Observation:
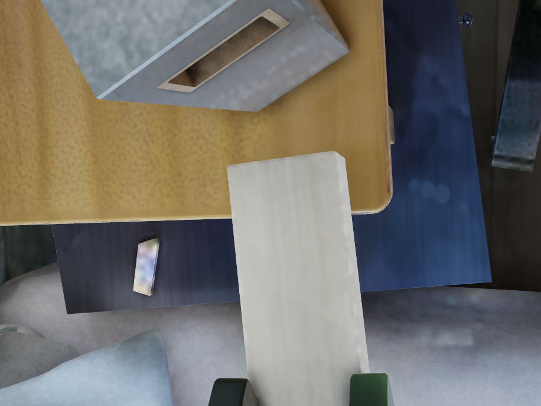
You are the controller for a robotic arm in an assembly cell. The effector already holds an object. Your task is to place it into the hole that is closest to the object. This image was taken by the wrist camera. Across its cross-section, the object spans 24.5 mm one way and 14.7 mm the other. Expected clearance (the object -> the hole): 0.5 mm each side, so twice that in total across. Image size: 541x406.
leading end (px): [287, 160]
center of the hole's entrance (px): [225, 54]
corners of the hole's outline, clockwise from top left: [166, 82], [261, 15], [280, 27], [194, 87]
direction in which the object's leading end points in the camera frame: [-0.11, -0.99, 0.08]
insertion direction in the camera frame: [-0.50, -0.86, 0.06]
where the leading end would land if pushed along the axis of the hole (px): [226, 57]

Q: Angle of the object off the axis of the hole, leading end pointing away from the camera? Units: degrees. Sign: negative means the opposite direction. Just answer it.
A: 3

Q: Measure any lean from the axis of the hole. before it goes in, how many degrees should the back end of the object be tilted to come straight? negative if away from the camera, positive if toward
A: -3°

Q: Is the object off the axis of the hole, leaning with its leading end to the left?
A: no

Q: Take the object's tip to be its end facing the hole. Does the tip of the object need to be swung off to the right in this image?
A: No.

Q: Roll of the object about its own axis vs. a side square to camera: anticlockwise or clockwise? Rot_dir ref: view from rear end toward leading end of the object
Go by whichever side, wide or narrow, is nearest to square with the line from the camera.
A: anticlockwise

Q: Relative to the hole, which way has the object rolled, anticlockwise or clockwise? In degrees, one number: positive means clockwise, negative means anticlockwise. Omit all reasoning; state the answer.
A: 4

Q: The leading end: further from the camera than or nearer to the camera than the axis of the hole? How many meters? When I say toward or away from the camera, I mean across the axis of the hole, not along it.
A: further, 0.002 m

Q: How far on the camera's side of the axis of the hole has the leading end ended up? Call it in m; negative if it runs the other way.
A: -0.002
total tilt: 24°
